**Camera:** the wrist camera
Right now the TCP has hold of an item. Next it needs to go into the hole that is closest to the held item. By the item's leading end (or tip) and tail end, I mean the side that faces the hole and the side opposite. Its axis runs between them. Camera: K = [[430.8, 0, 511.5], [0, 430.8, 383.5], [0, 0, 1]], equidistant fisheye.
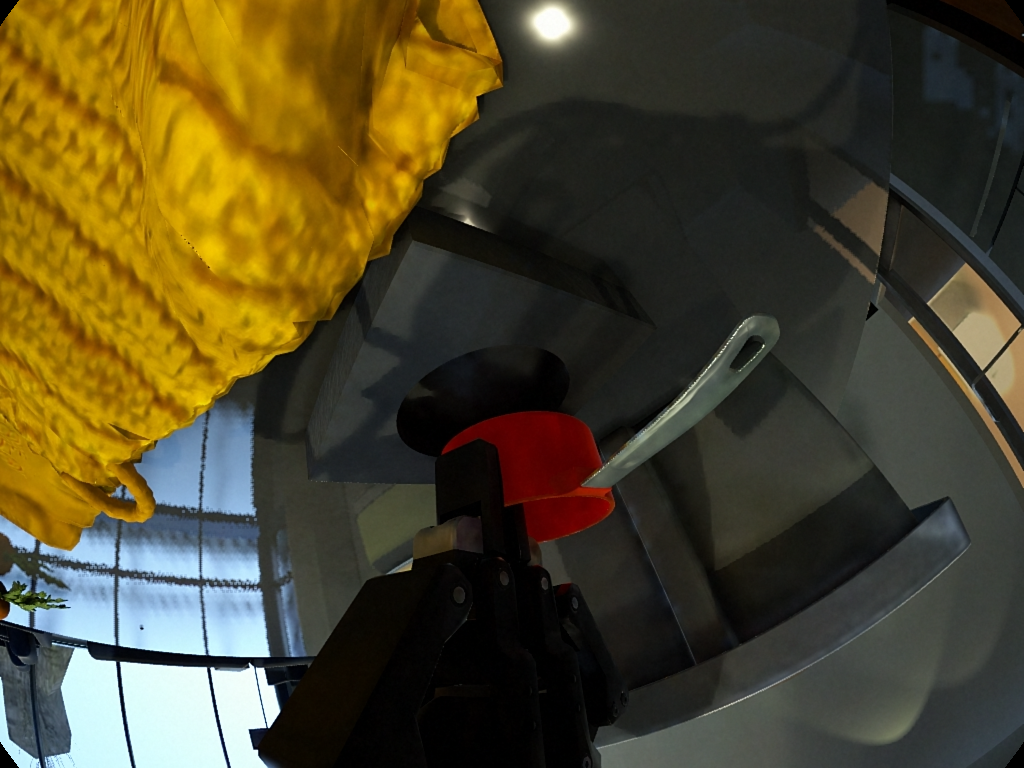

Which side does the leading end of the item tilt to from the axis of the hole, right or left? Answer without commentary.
Right
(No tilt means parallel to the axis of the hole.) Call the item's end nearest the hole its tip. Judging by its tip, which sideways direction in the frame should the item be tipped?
Left
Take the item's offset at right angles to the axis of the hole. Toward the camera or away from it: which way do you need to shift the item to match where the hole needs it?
Toward
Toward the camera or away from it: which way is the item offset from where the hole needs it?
Away
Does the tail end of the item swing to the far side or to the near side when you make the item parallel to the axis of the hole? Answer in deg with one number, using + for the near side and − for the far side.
1
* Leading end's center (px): [515, 447]
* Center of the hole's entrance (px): [485, 409]
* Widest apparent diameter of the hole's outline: 181 px
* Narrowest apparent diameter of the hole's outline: 100 px
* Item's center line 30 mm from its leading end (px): [529, 519]
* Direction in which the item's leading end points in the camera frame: [-0.16, -0.81, 0.56]
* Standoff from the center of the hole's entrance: 7.1 mm
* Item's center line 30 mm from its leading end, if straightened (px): [543, 515]
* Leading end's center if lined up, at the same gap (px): [491, 425]
